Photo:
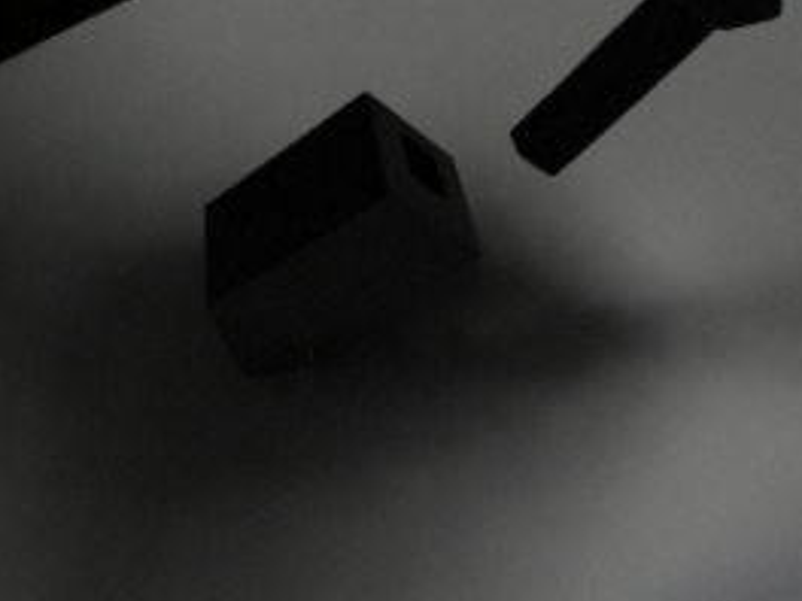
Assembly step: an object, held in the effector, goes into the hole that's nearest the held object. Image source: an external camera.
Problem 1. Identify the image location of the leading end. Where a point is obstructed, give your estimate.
(529, 157)
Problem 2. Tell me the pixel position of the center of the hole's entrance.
(423, 165)
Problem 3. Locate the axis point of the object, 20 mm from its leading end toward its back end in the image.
(609, 81)
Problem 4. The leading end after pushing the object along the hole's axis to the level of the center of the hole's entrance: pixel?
(456, 204)
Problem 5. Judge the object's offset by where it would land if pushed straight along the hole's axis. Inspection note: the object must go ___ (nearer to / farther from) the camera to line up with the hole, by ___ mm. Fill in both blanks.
Nearer to, 3.2 mm
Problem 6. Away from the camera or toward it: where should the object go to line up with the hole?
Toward it
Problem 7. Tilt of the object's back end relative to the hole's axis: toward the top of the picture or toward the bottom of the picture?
Up
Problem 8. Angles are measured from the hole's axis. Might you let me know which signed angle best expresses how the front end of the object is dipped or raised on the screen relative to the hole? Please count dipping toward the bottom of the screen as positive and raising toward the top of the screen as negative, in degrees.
+10°
